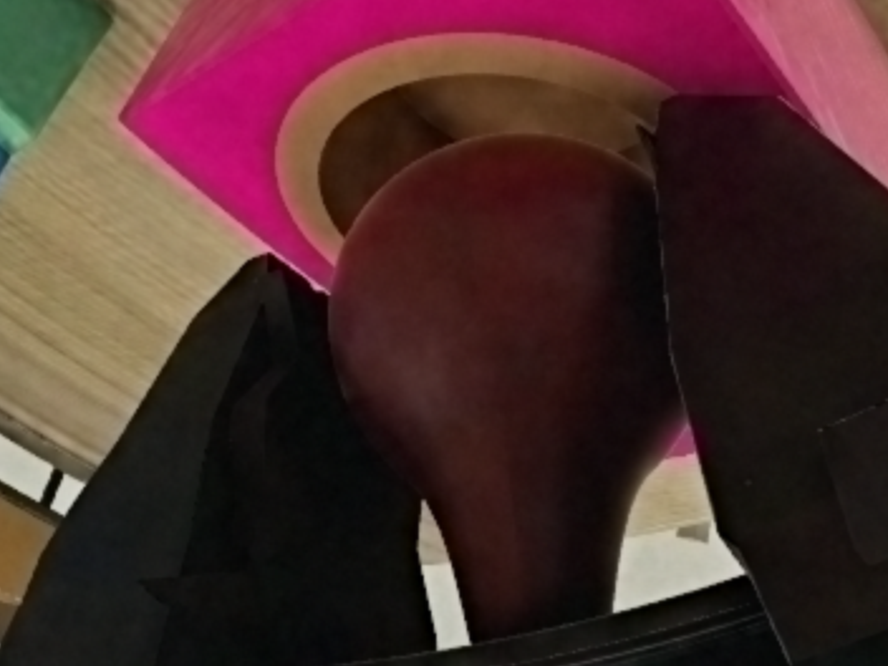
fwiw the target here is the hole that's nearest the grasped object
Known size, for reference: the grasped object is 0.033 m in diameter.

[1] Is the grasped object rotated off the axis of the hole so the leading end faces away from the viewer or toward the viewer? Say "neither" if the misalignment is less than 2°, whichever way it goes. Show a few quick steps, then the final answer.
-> If it were straight, the grasped object would be seen about 54° from end-on
It's seen about 43° from end-on
Its back end leans 54 - 43 = 11° toward the viewer, so its leading end points away from the viewer
Final answer: away
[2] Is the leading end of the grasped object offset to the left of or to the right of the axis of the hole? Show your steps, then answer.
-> Leading end at (518, 249), hole at (507, 216)
Gap along the axis ≈ 4.2 mm
Pushed straight in, it lands at (524, 214)
Its miss has a component of 16.1 px to the right
Scale that way ≈ 10.39 px/mm
Offset = 16.1 / 10.39 = 1.5 mm
Final answer: right
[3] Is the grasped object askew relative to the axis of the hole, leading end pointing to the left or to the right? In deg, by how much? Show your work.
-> Leading end at (518, 249)
30 mm back along its center line: (534, 531)
If it were straight, that would be at (467, 556)
The difference has a component of 58.6 px to the right
At about 13.97 px/mm, that's 58.6 / 13.97 = 4.2 mm
Its back end leans asin(4.2 / 30) = 8° that way, so its leading end points to the left
Final answer: 8° left
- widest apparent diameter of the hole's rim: 390 px
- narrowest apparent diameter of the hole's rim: 239 px
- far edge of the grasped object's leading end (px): (504, 350)
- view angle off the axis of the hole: 52°
